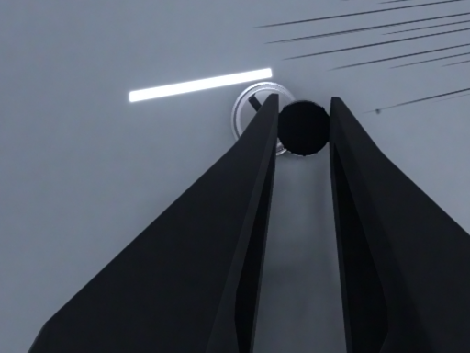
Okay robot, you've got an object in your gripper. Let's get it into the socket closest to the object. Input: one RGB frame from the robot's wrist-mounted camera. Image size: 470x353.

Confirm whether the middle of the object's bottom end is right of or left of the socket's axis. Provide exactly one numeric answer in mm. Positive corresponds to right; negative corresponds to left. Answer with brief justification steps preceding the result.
Leading end at [303, 125], socket at [268, 117]
Gap along the axis ≈ 11.8 mm
Pushed straight in, it lands at [296, 125]
Its miss has a component of 28.7 px right
Scale that way ≈ 2.45 px/mm
Offset = 28.7 / 2.45 = 11.7 mm
So: 11.7

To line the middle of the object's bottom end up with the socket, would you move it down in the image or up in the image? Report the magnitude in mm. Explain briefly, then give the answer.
Leading end at [303, 125], socket at [268, 117]
Gap along the axis ≈ 11.8 mm
Pushed straight in, it lands at [296, 125]
Its miss has a component of 8.1 px down in the image
Scale that way ≈ 2.68 px/mm
Offset = 8.1 / 2.68 = 3.0 mm
So: 3.0 mm up
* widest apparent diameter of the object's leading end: 55 px
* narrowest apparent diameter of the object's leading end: 54 px
